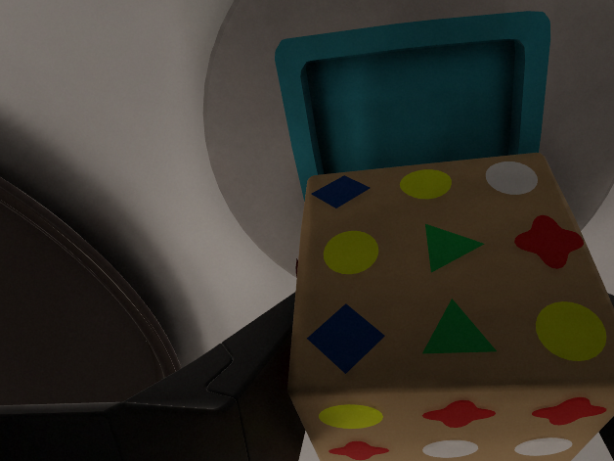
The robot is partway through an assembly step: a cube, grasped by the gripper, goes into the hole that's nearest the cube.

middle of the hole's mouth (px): (415, 156)
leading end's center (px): (425, 239)
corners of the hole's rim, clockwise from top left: (293, 62), (527, 32), (512, 231), (332, 248)
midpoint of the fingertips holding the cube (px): (426, 302)
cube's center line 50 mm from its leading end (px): (447, 416)
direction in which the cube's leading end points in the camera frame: [-0.01, -0.75, 0.66]
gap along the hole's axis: 0.0167 m
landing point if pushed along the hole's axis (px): (421, 209)
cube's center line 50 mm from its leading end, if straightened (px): (448, 387)
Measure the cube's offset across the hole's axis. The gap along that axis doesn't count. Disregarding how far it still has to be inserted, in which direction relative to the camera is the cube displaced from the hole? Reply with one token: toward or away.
away
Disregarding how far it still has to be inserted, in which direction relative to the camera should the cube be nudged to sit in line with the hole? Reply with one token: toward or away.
toward
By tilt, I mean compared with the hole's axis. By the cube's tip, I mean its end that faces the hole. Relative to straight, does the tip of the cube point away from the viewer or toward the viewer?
toward
